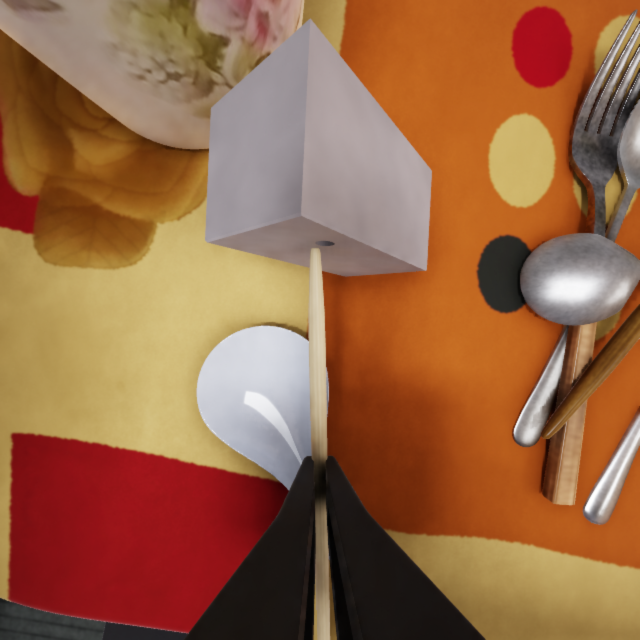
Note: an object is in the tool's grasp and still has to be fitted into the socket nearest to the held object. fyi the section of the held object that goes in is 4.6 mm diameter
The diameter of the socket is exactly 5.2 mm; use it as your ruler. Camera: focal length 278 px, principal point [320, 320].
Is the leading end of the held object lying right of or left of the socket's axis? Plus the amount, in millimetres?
Left, 2.6 mm
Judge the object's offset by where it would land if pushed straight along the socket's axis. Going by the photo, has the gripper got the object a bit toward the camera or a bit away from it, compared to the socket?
A bit away from the camera, 2.1 mm.
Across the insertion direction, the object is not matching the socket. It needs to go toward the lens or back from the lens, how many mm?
Toward the lens, 2.1 mm.
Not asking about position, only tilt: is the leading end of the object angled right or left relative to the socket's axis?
Left
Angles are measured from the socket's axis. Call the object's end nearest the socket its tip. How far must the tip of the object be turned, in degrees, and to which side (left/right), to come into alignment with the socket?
4 degrees, right
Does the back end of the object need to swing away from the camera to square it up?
No
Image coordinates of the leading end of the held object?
[315, 248]
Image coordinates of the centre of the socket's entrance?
[324, 243]
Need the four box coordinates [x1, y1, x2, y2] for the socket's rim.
[315, 240, 334, 246]
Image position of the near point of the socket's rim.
[325, 240]
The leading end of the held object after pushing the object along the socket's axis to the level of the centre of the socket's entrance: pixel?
[315, 245]
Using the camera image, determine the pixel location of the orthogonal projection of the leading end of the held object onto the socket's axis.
[324, 246]
